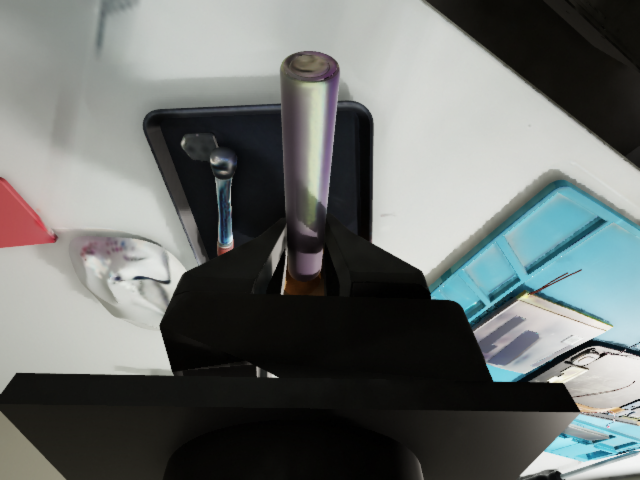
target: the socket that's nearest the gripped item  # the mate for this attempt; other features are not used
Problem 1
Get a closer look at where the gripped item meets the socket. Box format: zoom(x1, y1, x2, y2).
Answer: zoom(210, 160, 380, 330)
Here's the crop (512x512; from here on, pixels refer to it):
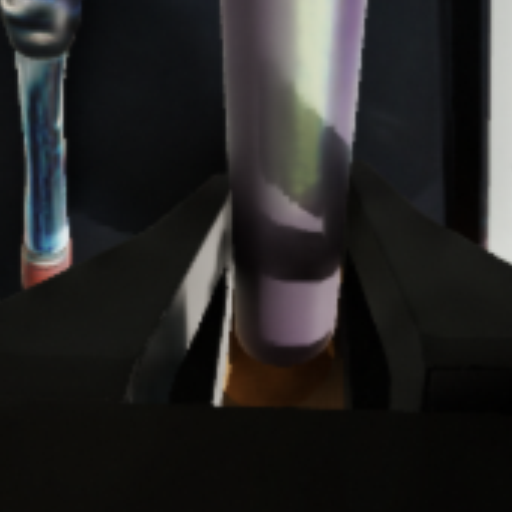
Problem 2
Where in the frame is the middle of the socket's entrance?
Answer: (272,353)
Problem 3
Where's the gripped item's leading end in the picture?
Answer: (283,323)
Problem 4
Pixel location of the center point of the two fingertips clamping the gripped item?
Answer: (289,203)
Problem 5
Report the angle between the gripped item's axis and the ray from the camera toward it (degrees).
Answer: 32 degrees
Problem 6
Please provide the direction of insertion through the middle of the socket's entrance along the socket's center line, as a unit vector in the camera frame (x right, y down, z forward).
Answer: [0.07, 0.54, 0.84]
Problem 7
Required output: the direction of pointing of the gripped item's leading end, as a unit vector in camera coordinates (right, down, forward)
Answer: [-0.05, 0.59, 0.81]
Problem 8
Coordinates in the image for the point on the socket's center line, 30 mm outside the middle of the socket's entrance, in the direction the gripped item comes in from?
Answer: (249,262)
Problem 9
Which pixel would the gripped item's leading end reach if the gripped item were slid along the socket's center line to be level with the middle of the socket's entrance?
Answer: (286,336)
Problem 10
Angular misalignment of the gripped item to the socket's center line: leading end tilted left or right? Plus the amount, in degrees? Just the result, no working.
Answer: Left, 7 degrees
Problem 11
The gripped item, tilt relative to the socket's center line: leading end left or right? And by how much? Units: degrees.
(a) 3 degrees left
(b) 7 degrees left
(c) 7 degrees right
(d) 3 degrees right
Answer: b
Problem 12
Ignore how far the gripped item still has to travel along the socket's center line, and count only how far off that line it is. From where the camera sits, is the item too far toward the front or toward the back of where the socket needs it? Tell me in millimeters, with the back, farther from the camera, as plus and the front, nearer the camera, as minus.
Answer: +2.7 mm
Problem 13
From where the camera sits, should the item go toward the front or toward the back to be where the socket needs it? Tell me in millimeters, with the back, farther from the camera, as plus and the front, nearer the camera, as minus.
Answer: -2.7 mm
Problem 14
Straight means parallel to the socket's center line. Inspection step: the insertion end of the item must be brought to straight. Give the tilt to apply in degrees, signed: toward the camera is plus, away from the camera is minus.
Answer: -2°
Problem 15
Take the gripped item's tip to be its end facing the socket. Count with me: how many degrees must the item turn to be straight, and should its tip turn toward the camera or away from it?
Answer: 2 degrees, away from the camera.
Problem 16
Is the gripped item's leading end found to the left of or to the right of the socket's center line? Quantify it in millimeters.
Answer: Right, 3.0 mm
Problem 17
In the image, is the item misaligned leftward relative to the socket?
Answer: No
